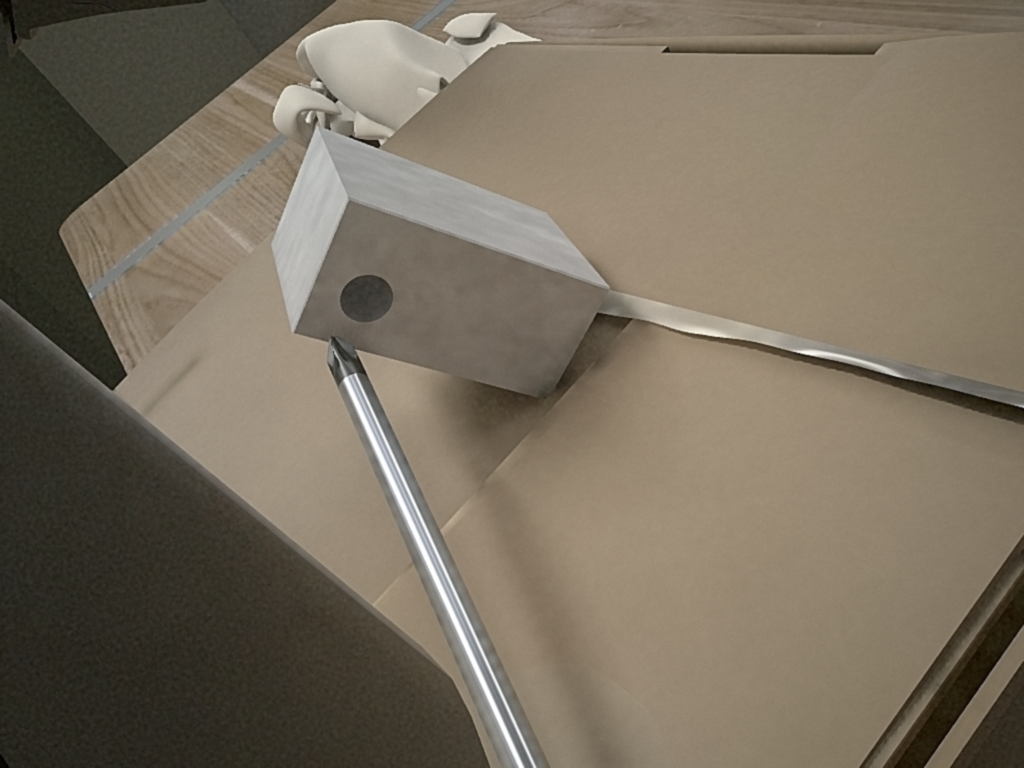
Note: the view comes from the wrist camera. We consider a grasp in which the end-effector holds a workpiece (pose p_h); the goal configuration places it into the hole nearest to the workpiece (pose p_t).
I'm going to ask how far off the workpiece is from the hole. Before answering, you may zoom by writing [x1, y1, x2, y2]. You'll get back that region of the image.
[220, 230, 460, 470]
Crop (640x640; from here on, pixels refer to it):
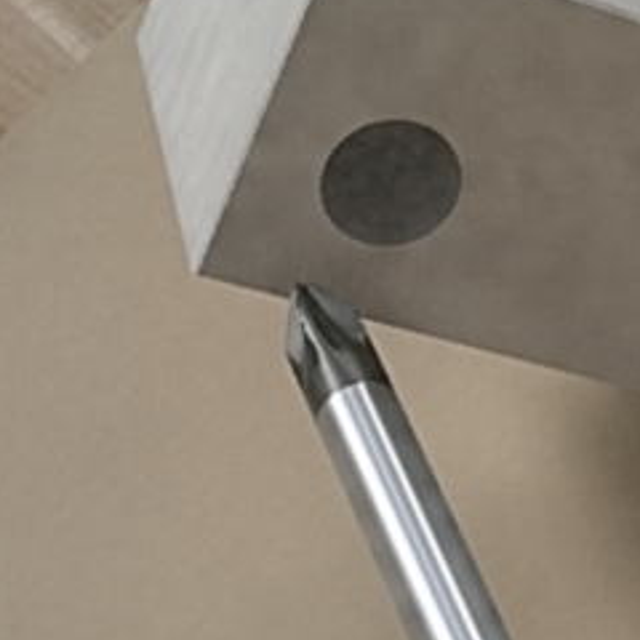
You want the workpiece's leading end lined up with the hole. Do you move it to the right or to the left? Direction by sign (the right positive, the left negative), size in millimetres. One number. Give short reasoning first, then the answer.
Leading end at (302,288), hole at (391,183)
Gap along the axis ≈ 2.6 mm
Pushed straight in, it lands at (296,271)
Its miss has a component of 118.2 px to the left
Scale that way ≈ 13.63 px/mm
Offset = 118.2 / 13.63 = 8.7 mm
So: 8.7
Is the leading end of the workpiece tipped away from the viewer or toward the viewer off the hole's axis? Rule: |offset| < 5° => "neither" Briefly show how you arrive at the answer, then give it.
Leading end at (302,288)
30 mm back along its center line: (429,574)
If it were straight, that would be at (372,521)
The difference has a component of 76.1 px away from the viewer
At about 12.22 px/mm, that's 76.1 / 12.22 = 6.2 mm
Its back end leans asin(6.2 / 30) = 12° that way, so its leading end points toward the viewer
So: Toward
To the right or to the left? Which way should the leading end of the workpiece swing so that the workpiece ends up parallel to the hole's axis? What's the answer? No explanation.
Right
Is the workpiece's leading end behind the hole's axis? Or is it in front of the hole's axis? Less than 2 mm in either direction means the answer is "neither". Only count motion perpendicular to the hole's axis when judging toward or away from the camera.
Behind
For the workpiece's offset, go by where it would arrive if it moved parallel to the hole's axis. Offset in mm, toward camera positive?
-4.6 mm
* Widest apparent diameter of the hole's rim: 143 px
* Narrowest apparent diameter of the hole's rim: 125 px
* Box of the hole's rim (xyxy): [320, 119, 461, 246]
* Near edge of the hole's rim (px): (371,122)
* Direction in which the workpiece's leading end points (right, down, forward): [-0.40, -0.66, 0.63]
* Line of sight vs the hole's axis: 29°
